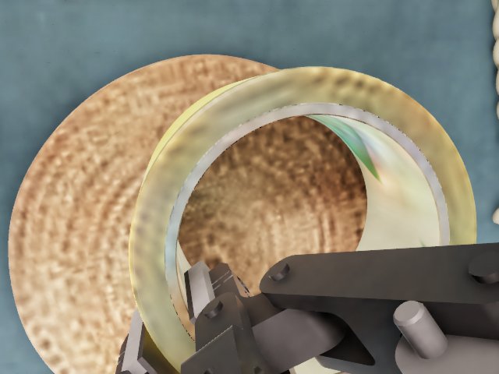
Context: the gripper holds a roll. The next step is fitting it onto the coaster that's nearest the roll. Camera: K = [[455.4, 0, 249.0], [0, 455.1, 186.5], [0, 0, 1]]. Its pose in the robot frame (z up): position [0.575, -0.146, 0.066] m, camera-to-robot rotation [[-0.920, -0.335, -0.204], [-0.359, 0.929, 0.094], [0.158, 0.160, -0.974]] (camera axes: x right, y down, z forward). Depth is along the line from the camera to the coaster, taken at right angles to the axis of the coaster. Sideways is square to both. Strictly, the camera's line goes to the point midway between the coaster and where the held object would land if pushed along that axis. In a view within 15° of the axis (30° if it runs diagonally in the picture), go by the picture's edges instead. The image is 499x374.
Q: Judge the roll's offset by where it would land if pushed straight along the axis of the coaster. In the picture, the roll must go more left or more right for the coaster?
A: More left
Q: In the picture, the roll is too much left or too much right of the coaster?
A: Too much right
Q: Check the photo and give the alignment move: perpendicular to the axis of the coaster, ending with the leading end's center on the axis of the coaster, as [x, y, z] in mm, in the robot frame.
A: [11.3, 25.3, 0.0]
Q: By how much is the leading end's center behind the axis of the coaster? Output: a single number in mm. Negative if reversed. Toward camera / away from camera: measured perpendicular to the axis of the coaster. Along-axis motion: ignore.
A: -7.4
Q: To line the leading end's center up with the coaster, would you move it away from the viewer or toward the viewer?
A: away
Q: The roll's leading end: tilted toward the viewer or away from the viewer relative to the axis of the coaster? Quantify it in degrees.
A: 2 deg toward
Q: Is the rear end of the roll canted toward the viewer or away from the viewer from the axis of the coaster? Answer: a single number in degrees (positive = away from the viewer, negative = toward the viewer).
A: 2
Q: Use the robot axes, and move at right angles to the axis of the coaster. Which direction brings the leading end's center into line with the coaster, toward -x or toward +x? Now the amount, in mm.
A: 11.3 mm +x
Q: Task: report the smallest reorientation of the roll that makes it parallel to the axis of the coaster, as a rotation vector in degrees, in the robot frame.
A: [1, 1, 0]
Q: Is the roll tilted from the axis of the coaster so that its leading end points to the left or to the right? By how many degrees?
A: 0 deg
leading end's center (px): (274, 211)
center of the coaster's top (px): (222, 260)
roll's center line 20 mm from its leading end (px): (287, 225)
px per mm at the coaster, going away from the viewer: 2.4
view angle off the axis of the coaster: 19 deg
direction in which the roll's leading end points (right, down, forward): [-0.17, -0.18, 0.97]
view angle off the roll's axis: 19 deg
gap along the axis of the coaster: 2.8 mm
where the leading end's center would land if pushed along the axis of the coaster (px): (272, 210)
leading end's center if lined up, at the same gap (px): (223, 263)
